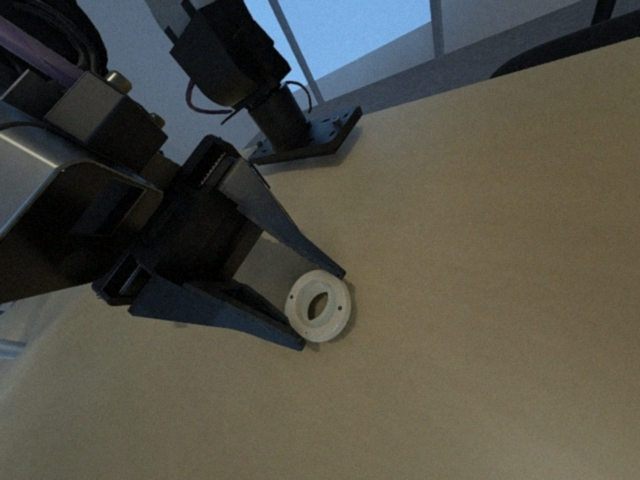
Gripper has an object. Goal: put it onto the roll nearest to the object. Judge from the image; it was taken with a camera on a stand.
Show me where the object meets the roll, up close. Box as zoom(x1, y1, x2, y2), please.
zoom(270, 250, 420, 400)
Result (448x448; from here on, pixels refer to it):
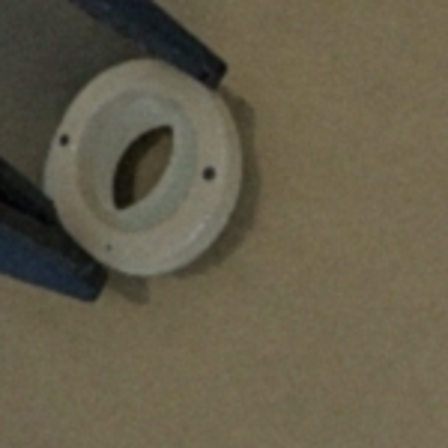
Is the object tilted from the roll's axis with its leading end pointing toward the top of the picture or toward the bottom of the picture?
Up
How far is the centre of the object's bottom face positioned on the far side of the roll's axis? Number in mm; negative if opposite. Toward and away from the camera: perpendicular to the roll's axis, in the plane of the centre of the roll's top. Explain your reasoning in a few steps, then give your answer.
Leading end at (151, 162), roll at (121, 150)
Gap along the axis ≈ 5.2 mm
Pushed straight on, it lands at (163, 171)
Its miss has a component of 46.9 px nearer to the camera
Scale that way ≈ 3.78 px/mm
Offset = 46.9 / 3.78 = 12.4 mm
So: -12.4
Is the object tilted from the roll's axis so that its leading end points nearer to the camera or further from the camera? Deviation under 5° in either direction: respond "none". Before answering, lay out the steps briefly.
Leading end at (151, 162)
10 mm back along its center line: (126, 154)
If it were straight, that would be at (125, 143)
The difference has a component of 6.2 px nearer to the camera
At about 4.15 px/mm, that's 6.2 / 4.15 = 1.5 mm
Its tail end leans asin(1.5 / 10) = 9° that way, so its leading end points further from the camera
So: Further
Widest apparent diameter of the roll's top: 204 px
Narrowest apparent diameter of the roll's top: 155 px
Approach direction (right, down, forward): [0.49, 0.57, 0.66]
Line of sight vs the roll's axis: 39°
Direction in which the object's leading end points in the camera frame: [0.46, 0.41, 0.79]
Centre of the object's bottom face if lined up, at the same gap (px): (108, 141)
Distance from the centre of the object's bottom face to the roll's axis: 12.5 mm
